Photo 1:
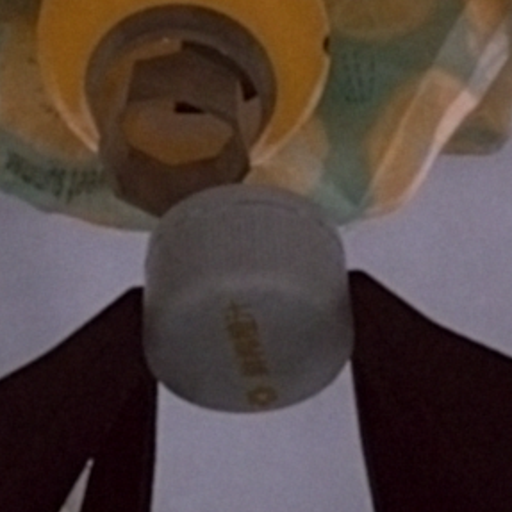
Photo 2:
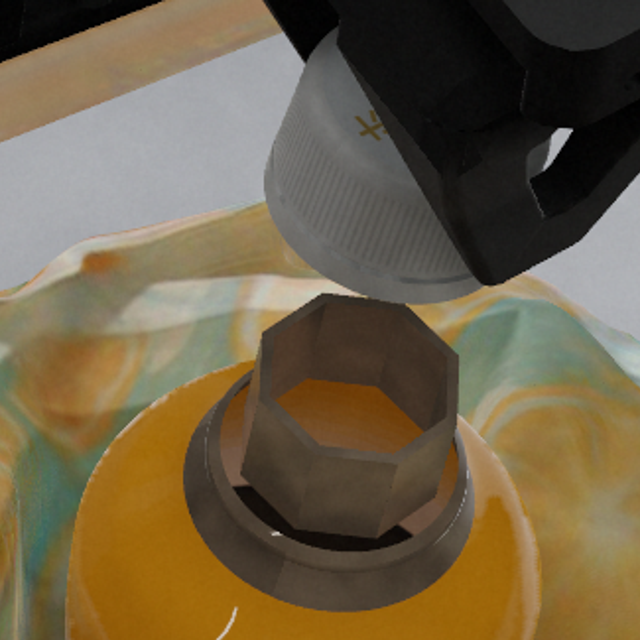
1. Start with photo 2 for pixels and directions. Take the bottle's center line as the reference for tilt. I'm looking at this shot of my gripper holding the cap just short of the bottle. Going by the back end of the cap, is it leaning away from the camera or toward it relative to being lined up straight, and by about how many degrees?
Away from the camera, 6°

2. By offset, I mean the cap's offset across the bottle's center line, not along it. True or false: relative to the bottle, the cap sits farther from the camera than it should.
True

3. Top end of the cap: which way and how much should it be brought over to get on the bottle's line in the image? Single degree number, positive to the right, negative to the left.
-4°

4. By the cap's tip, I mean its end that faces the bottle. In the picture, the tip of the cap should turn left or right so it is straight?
right
